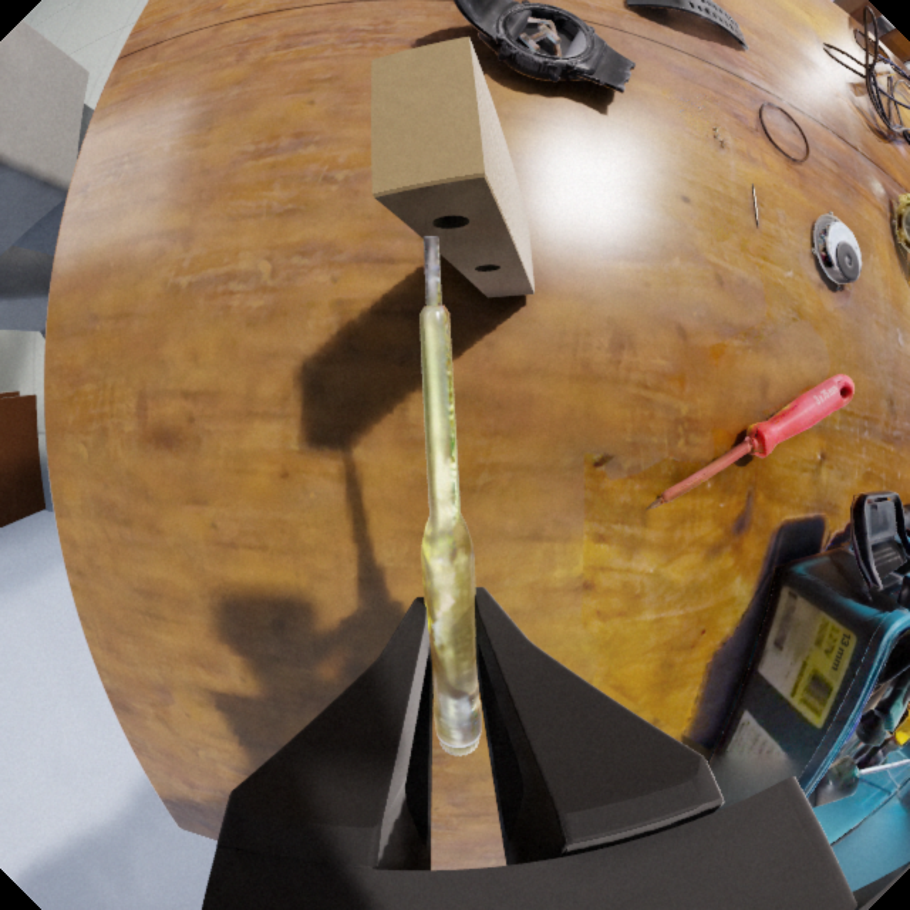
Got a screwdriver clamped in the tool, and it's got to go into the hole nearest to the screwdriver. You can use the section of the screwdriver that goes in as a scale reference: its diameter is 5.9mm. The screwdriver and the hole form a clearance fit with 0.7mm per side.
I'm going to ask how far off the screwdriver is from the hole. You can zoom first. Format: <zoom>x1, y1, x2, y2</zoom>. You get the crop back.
<zoom>330, 200, 530, 400</zoom>
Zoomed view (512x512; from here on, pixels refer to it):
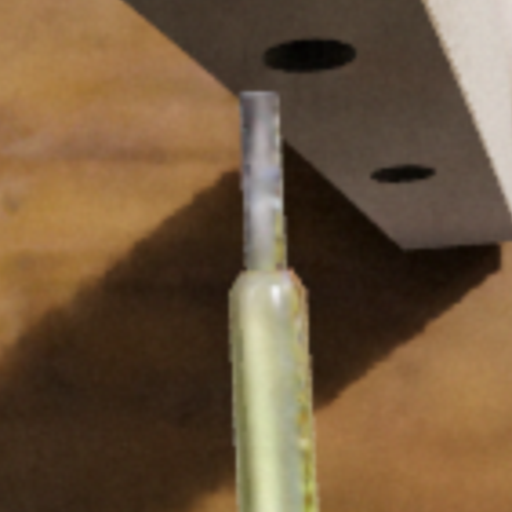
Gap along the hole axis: 2.2 mm
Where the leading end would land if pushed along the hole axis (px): (256, 66)
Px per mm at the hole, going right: 13.4
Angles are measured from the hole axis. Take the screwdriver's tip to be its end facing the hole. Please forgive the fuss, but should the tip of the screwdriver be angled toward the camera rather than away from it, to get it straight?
No
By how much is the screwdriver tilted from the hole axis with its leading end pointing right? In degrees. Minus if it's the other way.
+1
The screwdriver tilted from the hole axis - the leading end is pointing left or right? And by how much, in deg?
Right, 1°
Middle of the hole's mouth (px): (309, 56)
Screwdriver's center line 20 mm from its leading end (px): (270, 349)
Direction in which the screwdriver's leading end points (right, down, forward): [-0.04, -0.95, -0.31]
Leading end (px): (258, 92)
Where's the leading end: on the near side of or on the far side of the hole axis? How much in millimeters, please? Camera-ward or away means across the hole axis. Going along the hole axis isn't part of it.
Far side, 1.5 mm
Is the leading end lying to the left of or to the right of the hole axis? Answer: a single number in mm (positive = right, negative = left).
-4.0
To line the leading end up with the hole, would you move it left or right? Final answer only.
Right
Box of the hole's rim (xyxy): [261, 38, 356, 72]
